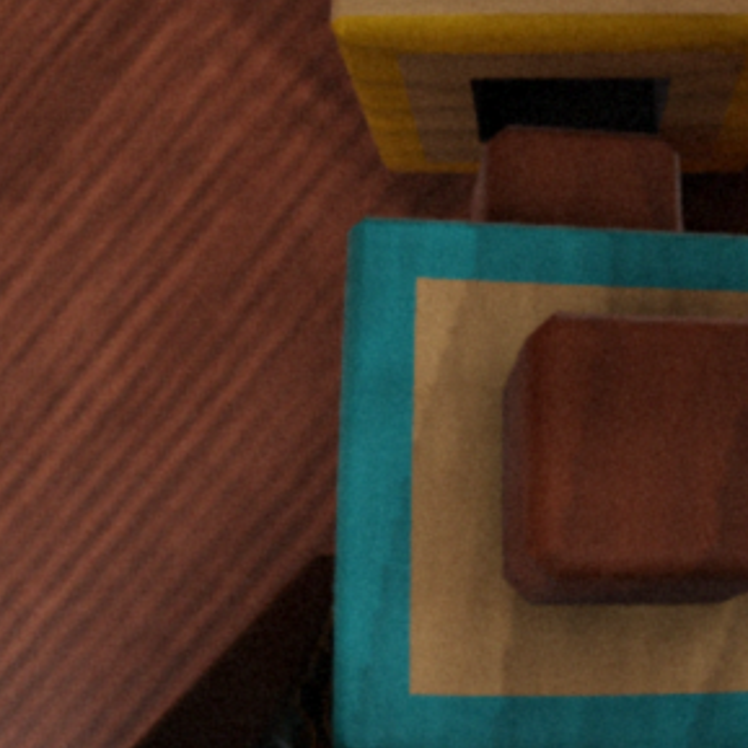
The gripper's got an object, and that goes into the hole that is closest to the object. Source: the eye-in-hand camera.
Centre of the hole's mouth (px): (569, 113)
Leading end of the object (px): (570, 160)
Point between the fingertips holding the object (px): (566, 621)
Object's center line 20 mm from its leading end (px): (574, 429)
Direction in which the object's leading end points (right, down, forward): [-0.02, -0.92, 0.39]
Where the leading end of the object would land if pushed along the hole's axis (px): (570, 109)
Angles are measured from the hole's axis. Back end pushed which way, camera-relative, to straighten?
Away from the camera.
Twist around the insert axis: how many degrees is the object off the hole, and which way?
9°, clockwise
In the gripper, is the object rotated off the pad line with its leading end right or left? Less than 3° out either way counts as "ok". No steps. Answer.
ok
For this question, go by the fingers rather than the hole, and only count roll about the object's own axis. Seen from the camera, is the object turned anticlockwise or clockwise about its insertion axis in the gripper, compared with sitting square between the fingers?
Clockwise
